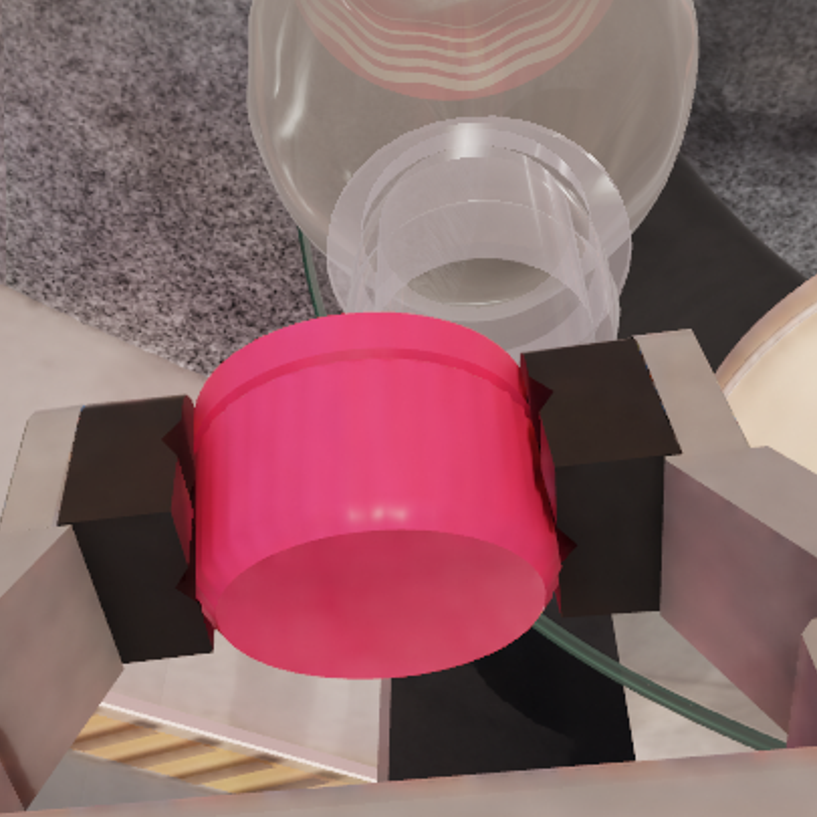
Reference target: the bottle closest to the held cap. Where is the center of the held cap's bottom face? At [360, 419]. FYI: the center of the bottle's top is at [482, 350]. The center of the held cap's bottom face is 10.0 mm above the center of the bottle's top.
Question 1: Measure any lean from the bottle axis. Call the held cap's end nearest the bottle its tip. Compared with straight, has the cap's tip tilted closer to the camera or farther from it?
Closer to the camera.
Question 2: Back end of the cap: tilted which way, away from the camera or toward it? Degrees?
Away from the camera, 15.5°
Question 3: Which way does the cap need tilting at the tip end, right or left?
Right
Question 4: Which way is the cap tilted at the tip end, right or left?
Left
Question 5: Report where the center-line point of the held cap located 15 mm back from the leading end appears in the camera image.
[374, 565]
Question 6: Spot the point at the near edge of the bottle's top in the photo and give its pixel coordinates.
[486, 239]
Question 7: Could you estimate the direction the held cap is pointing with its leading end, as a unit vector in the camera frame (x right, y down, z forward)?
[-0.02, -0.76, 0.65]
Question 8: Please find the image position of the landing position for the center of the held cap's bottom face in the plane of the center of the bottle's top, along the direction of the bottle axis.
[364, 354]
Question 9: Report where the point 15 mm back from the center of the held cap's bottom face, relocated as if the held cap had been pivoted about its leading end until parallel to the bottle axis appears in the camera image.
[352, 536]
